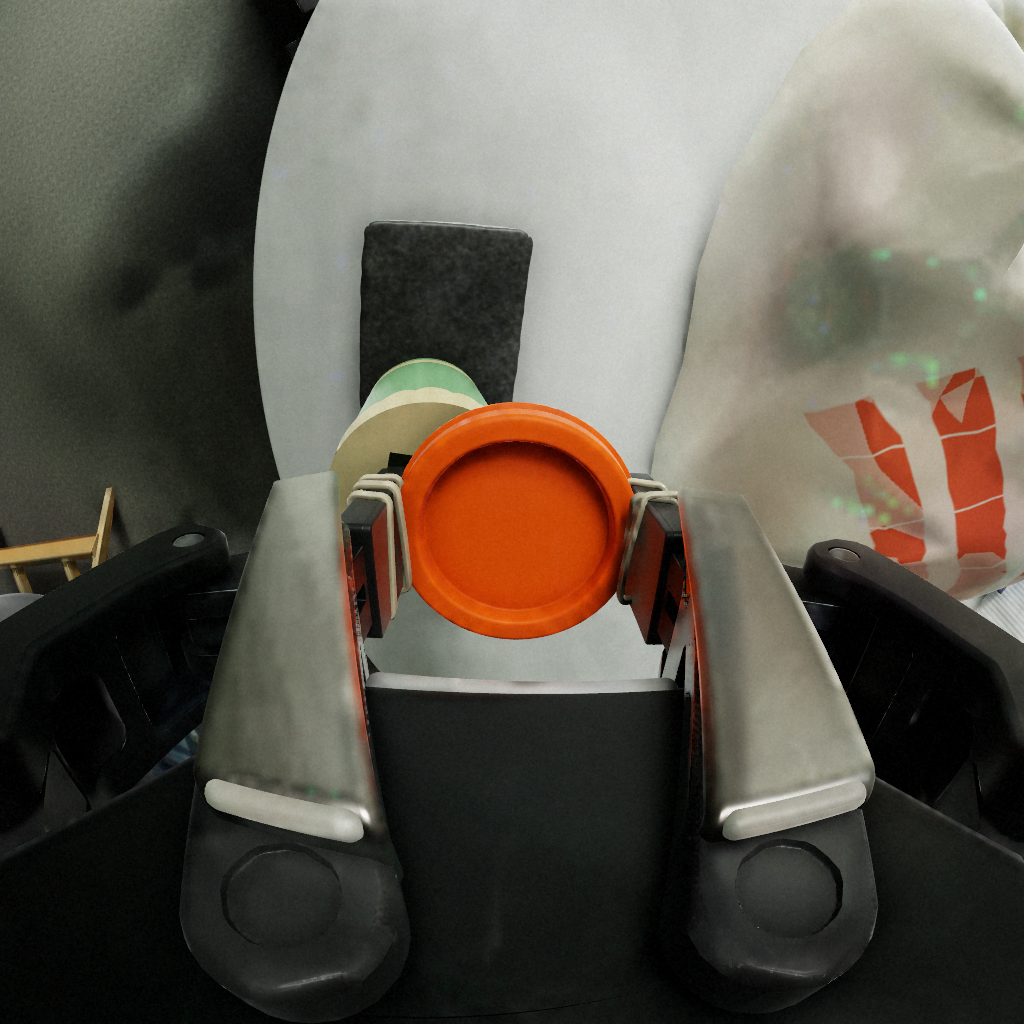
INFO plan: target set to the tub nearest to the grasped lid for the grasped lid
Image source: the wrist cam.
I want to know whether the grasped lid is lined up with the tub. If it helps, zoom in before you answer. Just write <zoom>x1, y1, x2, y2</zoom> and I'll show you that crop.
<zoom>230, 220, 840, 830</zoom>
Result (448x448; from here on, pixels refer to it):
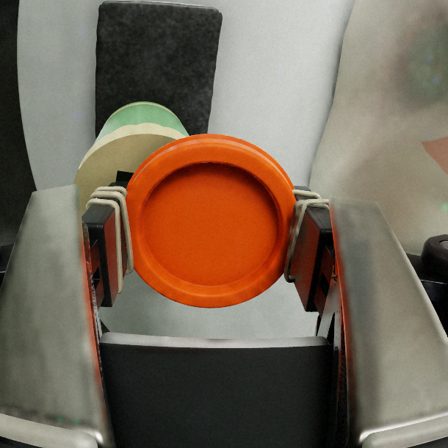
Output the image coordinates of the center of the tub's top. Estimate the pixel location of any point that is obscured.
[145, 204]
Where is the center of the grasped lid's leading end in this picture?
[210, 223]
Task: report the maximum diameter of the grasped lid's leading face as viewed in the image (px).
178 px
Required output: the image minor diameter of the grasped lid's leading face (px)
165 px
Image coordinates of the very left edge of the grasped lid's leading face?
[123, 232]
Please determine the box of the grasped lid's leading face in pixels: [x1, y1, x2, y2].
[122, 133, 299, 299]
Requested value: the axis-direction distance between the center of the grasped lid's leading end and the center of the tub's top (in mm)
12 mm
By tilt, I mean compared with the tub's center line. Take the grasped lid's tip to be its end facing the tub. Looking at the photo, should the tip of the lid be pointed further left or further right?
It should be pointed further left.
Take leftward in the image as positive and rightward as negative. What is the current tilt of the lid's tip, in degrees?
-8°
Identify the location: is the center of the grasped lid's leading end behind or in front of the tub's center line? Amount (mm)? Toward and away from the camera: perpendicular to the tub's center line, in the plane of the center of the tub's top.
behind, 2 mm
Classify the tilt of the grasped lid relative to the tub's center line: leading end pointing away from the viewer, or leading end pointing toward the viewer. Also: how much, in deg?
away, 14°
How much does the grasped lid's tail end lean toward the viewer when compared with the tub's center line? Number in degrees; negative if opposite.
14
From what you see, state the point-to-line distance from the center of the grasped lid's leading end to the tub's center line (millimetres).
18 mm
